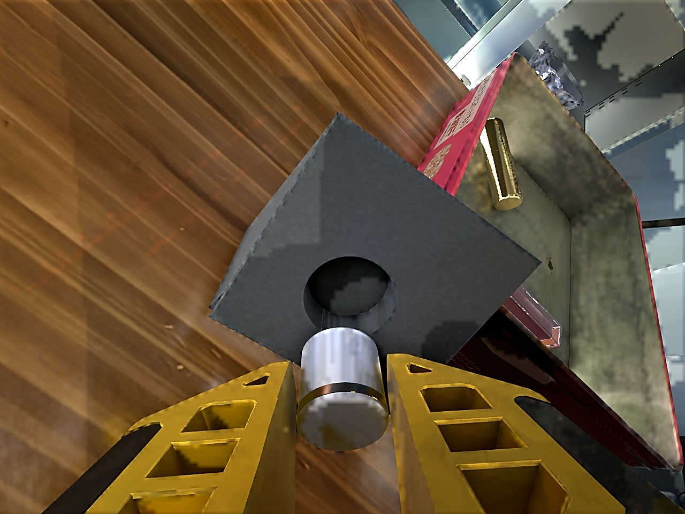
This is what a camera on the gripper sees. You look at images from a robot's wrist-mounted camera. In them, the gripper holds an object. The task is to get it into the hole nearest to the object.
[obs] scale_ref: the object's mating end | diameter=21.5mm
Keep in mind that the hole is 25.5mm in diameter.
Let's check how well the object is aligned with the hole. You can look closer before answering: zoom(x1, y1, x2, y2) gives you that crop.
zoom(240, 220, 520, 500)
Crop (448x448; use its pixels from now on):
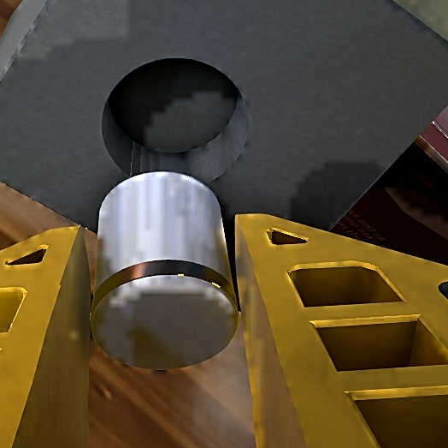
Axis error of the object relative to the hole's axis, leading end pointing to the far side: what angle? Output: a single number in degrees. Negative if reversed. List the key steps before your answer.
Leading end at (159, 214)
20 mm back along its center line: (164, 317)
If it were straight, that would be at (161, 298)
The difference has a component of 21.9 px to the far side
At about 5.33 px/mm, that's 21.9 / 5.33 = 4.1 mm
Its rear end leans asin(4.1 / 20) = 12° that way, so its leading end points to the near side
So: -12
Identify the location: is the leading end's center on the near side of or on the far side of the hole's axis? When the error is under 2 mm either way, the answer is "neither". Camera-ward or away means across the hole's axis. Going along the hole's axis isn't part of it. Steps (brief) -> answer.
Leading end at (159, 214), hole at (175, 127)
Gap along the axis ≈ 2.7 mm
Pushed straight in, it lands at (159, 205)
Its miss has a component of 77.3 px to the far side
Scale that way ≈ 4.88 px/mm
Offset = 77.3 / 4.88 = 15.8 mm
So: far side
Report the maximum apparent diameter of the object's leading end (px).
120 px
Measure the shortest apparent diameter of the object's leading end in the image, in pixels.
84 px
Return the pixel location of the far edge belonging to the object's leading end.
(161, 253)
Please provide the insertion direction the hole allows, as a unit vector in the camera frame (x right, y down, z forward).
[-0.02, -0.35, 0.94]
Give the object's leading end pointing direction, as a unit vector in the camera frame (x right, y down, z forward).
[-0.04, -0.53, 0.84]
